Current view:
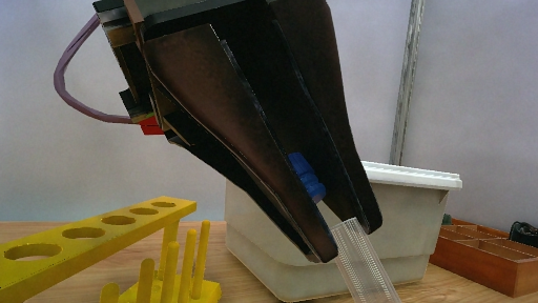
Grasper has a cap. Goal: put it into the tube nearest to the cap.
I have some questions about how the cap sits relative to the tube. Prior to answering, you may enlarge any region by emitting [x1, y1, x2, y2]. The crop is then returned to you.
[270, 160, 380, 270]
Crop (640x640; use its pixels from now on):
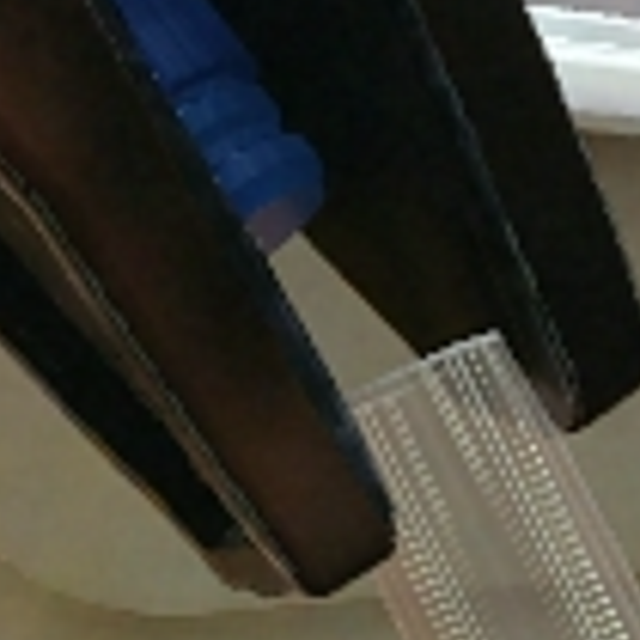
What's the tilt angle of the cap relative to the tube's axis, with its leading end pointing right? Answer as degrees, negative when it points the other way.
12.1
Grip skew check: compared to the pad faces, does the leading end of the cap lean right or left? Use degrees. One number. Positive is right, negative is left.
0.5
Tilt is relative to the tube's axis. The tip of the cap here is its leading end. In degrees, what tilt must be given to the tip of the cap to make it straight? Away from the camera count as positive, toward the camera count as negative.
+4.9°
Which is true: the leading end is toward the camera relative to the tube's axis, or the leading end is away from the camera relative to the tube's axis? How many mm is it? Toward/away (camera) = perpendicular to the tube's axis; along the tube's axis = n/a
Can't tell exactly from this view: probably between 0.0 mm and 16.0 mm away. I'd look again from closer, or from another side.
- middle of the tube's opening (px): (403, 379)
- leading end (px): (260, 236)
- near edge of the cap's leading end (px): (246, 213)
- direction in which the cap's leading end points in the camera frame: [0.53, 0.70, -0.48]
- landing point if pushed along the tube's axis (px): (344, 409)
